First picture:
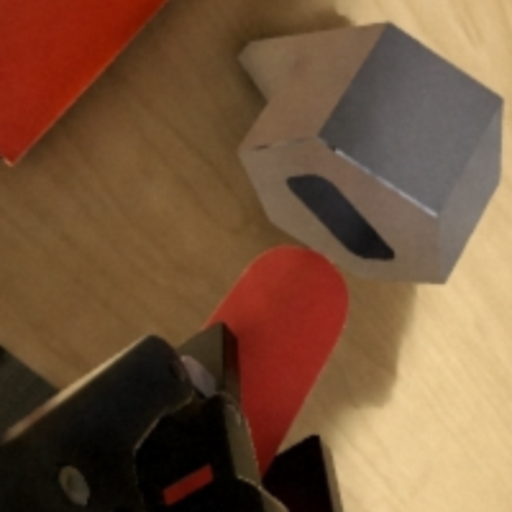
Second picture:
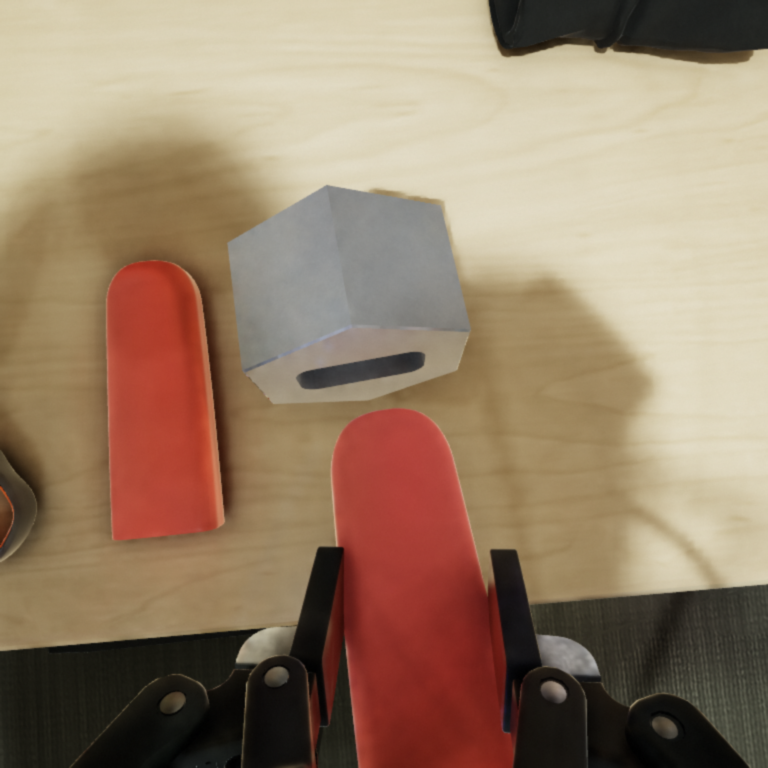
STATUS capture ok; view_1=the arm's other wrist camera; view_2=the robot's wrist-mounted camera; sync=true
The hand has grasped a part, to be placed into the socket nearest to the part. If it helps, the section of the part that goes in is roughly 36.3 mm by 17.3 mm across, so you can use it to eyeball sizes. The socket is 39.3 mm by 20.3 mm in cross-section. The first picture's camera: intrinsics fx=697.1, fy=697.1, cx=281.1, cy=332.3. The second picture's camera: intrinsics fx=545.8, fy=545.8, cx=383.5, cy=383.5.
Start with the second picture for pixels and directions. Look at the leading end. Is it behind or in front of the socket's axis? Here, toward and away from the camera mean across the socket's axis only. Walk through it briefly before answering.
The second picture: leading end at (382, 413), socket at (361, 371)
The first picture: leading end at (320, 263), socket at (341, 219)
Let g be the gap along the axis, d the offset away from the second picture's camera, and s the offset to the right in the second picture
s ≈ 3.9 mm
In the second picture it looks 13.6 mm out along the axis: 0.95 g + 0.3 d = 13.6
In the first picture it looks 1.4 mm across the axis (right is positive): -0.56 d + 0.83 s = 1.4
Solving: g = 13.3 mm, d = 3.3 mm
Answer: behind

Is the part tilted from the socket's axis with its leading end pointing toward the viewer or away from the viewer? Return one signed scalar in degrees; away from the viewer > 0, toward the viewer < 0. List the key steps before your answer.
If it were straight, the part would be seen about 77° from end-on
It's seen about 78° from end-on
Its tail end leans 78 - 77 = 1° away from the viewer, so its leading end points toward the viewer
Answer: -1

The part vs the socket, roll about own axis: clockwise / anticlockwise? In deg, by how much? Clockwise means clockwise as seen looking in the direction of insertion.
clockwise, 8°

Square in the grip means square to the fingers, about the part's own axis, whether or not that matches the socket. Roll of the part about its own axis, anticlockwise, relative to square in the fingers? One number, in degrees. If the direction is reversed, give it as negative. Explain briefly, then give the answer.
Across its leading end, its midline runs from (350, 417) to (413, 409)
Square in the fingers, that would run from (351, 418) to (414, 407)
So it's rolled about 11° clockwise
Answer: -11

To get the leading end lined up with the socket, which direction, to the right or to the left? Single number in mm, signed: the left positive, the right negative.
3.9

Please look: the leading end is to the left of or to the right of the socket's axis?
right

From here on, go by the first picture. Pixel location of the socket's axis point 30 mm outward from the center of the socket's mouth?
(291, 303)

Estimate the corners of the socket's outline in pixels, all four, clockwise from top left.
(278, 177), (323, 172), (402, 260), (356, 259)

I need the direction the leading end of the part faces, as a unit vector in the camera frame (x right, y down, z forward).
[0.52, -0.82, 0.25]

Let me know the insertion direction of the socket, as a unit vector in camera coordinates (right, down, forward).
[0.49, -0.83, 0.25]

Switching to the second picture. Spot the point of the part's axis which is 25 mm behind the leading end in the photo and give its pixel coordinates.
(396, 495)

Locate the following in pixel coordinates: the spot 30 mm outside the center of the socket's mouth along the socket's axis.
(379, 468)

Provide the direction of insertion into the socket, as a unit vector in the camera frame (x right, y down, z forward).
[-0.18, -0.95, 0.27]

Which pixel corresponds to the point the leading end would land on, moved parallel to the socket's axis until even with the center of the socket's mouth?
(374, 372)

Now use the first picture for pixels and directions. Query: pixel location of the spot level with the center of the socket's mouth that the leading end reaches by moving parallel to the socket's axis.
(341, 228)

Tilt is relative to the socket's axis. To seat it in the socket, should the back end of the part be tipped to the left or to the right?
right

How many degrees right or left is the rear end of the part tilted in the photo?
2° left.
